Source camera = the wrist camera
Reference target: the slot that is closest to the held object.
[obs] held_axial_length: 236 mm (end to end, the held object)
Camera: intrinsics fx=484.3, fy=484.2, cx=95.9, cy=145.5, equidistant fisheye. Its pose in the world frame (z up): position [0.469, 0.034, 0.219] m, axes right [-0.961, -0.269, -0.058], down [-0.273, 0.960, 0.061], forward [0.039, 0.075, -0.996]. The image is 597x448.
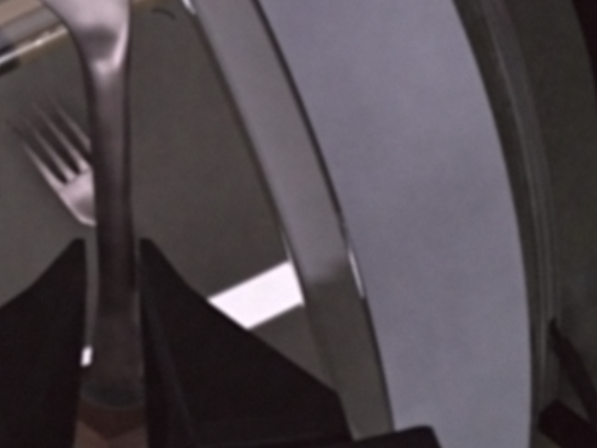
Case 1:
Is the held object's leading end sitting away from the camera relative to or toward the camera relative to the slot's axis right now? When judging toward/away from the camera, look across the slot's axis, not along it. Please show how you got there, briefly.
Leading end at (115, 386), slot at (114, 393)
Gap along the axis ≈ 0.0 mm
Pushed straight in, it lands at (115, 386)
Its miss has a component of 7.1 px away from the camera
Scale that way ≈ 2.5 px/mm
Offset = 7.1 / 2.5 = 2.8 mm
Answer: Away
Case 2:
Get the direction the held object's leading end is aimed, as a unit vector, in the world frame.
[-0.26, 0.85, -0.46]
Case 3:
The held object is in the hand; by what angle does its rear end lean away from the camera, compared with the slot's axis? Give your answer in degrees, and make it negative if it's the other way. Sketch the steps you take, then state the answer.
Leading end at (115, 386)
50 mm back along its center line: (111, 294)
If it were straight, that would be at (107, 307)
The difference has a component of 12.6 px away from the camera
At about 2.94 px/mm, that's 12.6 / 2.94 = 4.3 mm
Its rear end leans asin(4.3 / 50) = 5° that way, so its leading end points toward the camera
Answer: 5
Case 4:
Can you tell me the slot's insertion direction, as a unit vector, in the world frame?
[-0.26, 0.80, -0.54]
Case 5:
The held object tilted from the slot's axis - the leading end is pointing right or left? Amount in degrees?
Left, 1 degree
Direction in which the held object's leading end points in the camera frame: [0.05, 0.86, 0.51]
